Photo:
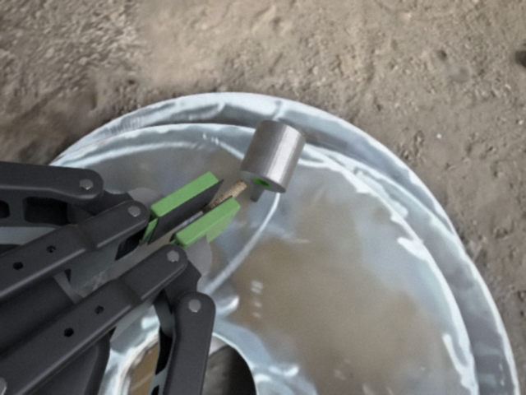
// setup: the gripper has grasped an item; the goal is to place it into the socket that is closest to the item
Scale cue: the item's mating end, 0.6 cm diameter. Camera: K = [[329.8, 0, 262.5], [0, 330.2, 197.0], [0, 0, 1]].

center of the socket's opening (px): (261, 182)
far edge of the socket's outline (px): (260, 184)
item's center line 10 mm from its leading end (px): (228, 196)
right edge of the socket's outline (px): (269, 185)
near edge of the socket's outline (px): (262, 180)
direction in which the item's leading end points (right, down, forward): [0.74, -0.66, 0.12]
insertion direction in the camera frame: [0.37, -0.91, 0.18]
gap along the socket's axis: 0.0029 m
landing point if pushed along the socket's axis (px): (245, 177)

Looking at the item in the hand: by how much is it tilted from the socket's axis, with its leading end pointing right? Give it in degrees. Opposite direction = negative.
25

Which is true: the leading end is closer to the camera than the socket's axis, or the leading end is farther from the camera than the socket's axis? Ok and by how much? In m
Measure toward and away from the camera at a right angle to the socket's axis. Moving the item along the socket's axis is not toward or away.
Hard to tell from this view: somewhere between 0.0020 m closer and 0.0080 m farther. I'd look again from closer, or from another side.
